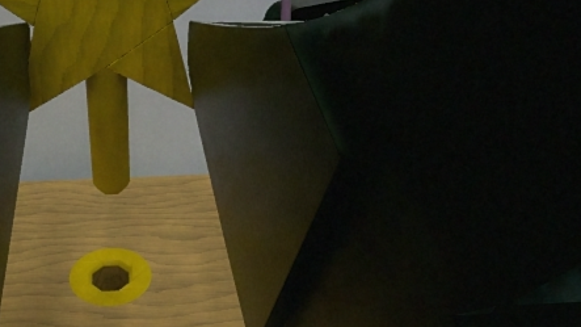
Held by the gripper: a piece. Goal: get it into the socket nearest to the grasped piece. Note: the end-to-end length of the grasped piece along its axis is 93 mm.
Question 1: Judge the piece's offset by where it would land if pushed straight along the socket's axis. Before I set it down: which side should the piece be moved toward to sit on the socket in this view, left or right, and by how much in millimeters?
Left, 1.7 millimeters
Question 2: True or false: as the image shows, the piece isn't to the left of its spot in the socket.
True
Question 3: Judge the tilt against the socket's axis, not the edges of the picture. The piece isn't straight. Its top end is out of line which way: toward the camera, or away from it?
toward
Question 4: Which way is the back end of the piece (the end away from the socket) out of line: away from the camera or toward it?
Toward it
